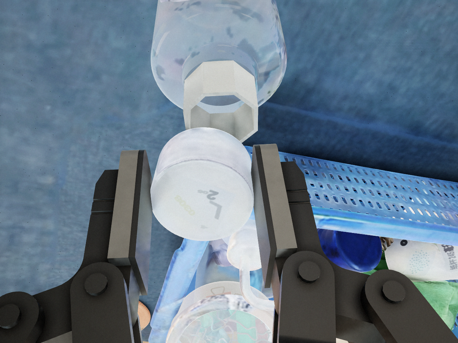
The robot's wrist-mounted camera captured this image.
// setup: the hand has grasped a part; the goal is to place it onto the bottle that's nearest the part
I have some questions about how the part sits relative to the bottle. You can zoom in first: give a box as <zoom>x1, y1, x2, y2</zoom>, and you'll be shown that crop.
<zoom>120, 40, 320, 240</zoom>
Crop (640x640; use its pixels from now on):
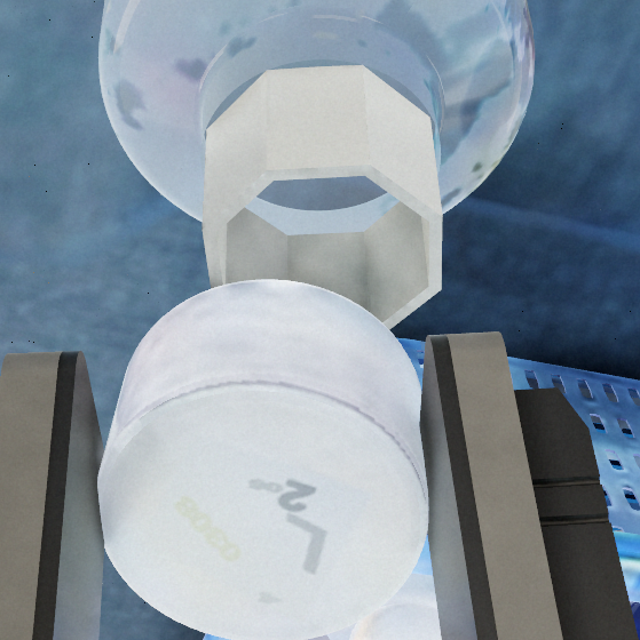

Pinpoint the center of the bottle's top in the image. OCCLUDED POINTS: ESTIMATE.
[323, 261]

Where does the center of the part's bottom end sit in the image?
[273, 405]

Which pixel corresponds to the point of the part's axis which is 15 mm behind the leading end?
[265, 486]

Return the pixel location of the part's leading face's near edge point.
[270, 273]

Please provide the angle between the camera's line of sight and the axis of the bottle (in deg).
41

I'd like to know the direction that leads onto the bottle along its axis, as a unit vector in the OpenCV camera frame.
[-0.04, -0.74, 0.67]

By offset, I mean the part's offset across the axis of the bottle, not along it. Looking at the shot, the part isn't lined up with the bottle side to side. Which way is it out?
Left

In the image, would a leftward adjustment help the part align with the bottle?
No

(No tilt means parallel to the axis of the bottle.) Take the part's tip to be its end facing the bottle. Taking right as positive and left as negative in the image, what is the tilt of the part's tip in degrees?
3°

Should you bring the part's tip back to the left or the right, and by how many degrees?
The left, 3°

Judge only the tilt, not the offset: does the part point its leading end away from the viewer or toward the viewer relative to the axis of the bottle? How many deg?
14° away

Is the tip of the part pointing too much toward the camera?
No

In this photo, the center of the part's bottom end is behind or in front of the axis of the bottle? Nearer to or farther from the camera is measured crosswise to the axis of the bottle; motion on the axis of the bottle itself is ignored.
behind

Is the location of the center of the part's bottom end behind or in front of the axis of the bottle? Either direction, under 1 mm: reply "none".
behind
